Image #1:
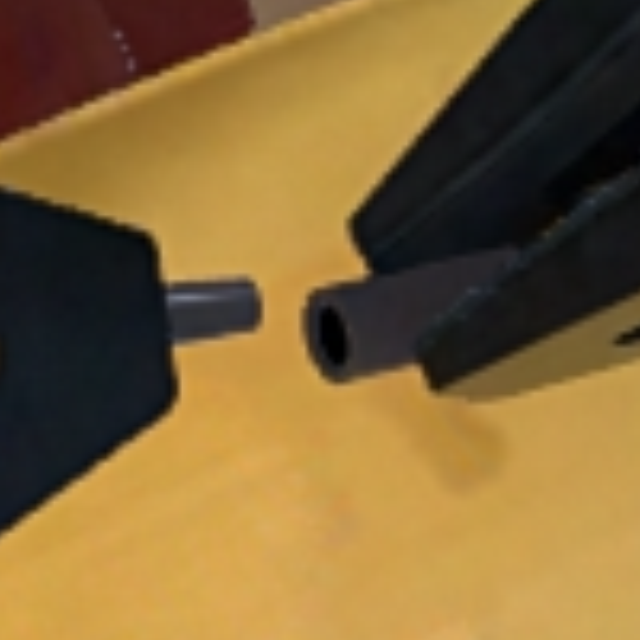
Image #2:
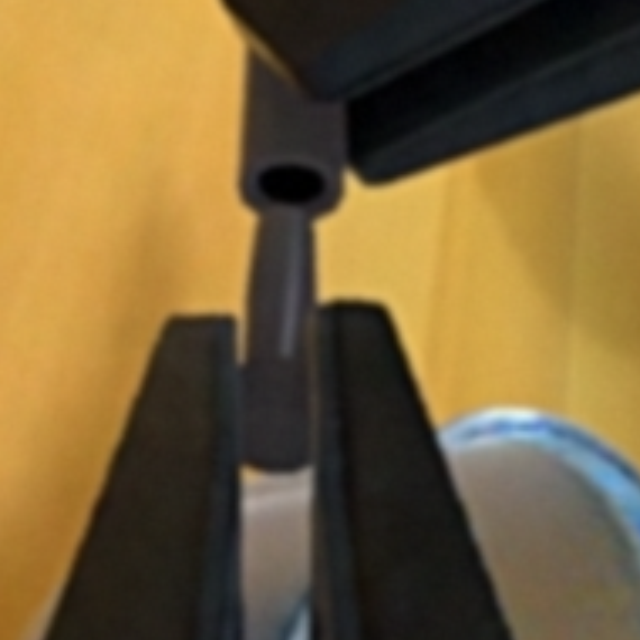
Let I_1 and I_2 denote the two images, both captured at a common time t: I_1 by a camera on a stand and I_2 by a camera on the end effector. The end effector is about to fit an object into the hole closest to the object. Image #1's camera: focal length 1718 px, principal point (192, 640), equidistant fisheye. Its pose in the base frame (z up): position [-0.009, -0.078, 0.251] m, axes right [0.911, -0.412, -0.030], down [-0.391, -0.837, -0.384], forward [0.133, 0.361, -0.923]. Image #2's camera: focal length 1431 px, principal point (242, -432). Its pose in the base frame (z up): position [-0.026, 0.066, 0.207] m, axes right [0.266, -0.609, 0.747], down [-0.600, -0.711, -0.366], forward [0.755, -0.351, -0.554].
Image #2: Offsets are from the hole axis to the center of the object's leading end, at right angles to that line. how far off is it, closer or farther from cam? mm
closer, 4 mm

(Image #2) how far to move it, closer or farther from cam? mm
farther, 4 mm

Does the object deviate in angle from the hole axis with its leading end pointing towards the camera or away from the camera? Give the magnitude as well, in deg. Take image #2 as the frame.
Away, 5 degrees

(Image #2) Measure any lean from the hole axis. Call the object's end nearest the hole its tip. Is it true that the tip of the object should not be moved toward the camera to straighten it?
No

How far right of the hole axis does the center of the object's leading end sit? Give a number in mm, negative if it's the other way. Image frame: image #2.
0

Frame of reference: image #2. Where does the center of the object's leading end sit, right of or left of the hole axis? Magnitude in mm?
0 mm
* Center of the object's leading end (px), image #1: (249, 304)
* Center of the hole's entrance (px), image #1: (329, 337)
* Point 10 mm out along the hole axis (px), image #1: (223, 363)
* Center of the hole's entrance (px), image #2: (291, 189)
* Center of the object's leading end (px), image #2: (284, 229)
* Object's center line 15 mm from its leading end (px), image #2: (274, 426)
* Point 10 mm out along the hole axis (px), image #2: (286, 310)
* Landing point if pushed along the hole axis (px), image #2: (288, 153)
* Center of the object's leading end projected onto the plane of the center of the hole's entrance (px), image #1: (318, 289)
